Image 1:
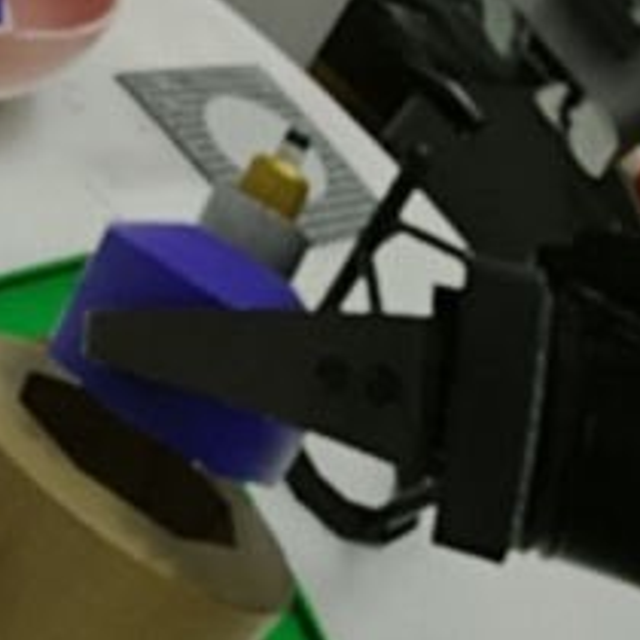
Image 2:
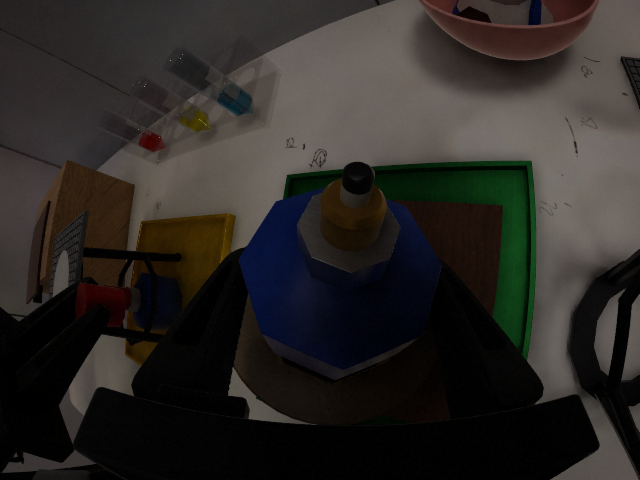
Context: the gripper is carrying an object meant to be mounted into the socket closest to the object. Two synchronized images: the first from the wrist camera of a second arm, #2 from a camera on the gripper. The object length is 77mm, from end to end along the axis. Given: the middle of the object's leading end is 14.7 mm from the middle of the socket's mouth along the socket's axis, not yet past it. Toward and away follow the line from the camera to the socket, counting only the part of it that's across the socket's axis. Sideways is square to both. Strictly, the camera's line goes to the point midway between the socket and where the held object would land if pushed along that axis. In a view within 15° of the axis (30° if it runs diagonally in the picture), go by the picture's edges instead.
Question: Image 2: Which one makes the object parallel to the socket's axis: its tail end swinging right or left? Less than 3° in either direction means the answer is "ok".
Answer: ok
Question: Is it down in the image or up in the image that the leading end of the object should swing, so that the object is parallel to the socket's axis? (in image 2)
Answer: up
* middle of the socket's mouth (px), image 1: (132, 454)
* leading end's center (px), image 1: (161, 406)
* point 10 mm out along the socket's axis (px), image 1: (153, 423)
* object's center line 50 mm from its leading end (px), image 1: (253, 231)
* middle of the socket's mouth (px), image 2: (334, 308)
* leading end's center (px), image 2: (336, 298)
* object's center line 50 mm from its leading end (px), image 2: (347, 236)
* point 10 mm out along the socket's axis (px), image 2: (335, 302)
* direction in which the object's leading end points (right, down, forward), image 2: [-0.02, 0.51, 0.86]
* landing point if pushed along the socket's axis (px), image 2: (334, 307)
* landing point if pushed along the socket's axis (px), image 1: (130, 452)
